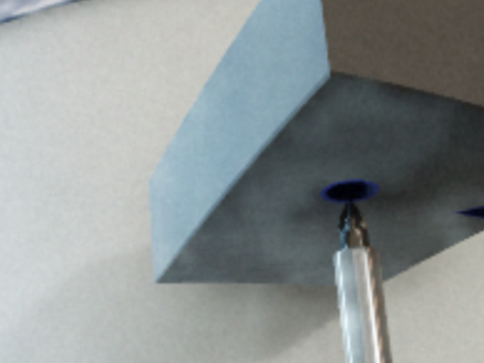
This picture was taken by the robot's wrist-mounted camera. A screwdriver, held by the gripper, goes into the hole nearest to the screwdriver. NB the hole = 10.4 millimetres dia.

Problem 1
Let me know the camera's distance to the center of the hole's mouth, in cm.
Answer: 16.4 cm

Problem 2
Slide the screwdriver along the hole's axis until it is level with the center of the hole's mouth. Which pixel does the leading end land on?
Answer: (348, 196)

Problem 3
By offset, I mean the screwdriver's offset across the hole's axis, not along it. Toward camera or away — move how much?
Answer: 2.5 mm toward the camera.

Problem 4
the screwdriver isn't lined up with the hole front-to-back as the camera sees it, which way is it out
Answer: back, away from the camera

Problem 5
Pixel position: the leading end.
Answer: (349, 202)

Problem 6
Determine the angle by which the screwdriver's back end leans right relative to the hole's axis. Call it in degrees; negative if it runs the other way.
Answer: 0.7

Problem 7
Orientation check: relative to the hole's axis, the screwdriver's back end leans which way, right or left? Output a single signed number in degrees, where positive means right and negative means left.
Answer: 0.7

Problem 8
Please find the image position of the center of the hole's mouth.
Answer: (350, 191)

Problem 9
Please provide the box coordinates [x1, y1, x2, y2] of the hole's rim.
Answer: [325, 181, 374, 200]
